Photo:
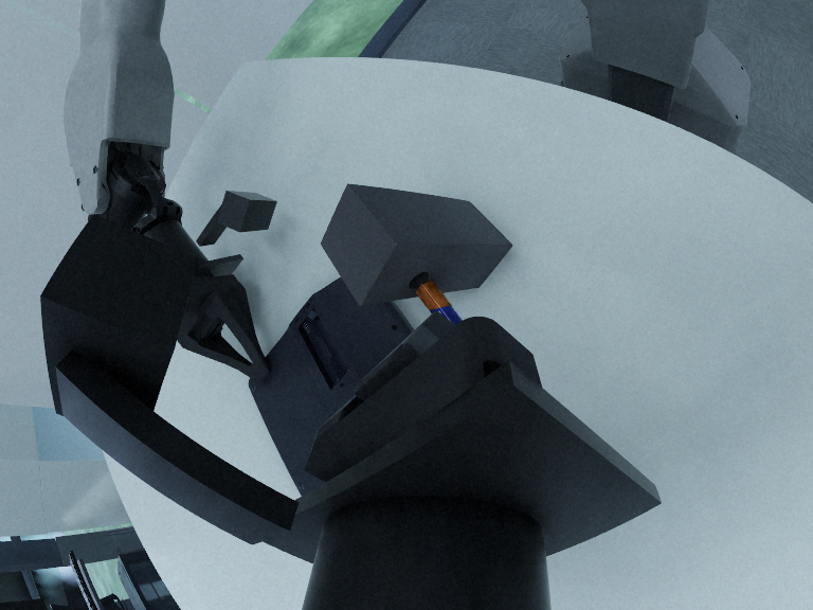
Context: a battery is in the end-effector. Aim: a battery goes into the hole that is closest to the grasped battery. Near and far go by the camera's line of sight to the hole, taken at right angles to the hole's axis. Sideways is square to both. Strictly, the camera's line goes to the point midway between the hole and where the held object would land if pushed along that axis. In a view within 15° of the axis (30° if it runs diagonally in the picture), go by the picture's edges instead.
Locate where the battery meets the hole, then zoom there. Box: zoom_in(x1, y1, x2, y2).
zoom_in(380, 250, 490, 360)
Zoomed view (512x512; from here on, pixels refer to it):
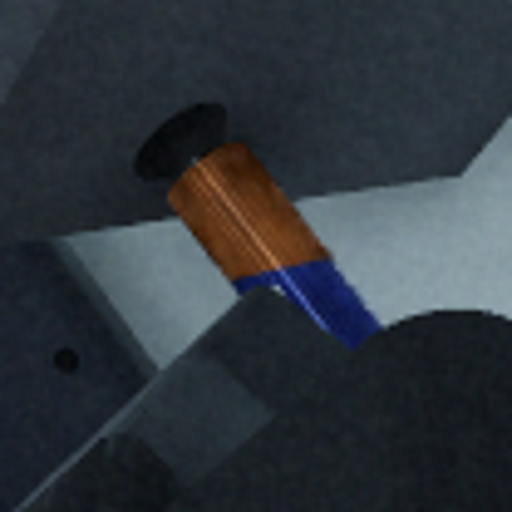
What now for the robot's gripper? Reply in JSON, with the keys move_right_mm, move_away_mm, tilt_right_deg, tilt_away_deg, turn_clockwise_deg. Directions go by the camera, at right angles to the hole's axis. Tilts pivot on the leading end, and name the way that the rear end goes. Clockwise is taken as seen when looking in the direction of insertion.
{"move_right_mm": -0.1, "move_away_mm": -5.3, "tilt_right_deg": 0, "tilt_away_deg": -10, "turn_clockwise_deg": 0}
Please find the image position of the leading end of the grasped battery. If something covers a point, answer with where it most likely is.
(198, 162)
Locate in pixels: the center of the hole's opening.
(181, 141)
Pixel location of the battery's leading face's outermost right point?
(237, 132)
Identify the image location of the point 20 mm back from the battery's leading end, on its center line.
(312, 311)
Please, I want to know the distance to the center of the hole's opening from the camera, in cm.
17.2 cm
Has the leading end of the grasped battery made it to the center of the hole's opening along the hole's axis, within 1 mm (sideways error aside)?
Yes
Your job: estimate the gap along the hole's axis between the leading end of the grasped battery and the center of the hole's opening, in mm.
0 mm
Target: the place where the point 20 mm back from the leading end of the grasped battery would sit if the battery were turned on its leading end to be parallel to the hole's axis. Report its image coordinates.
(308, 303)
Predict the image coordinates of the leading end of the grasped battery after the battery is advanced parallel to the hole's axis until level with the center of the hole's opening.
(195, 158)
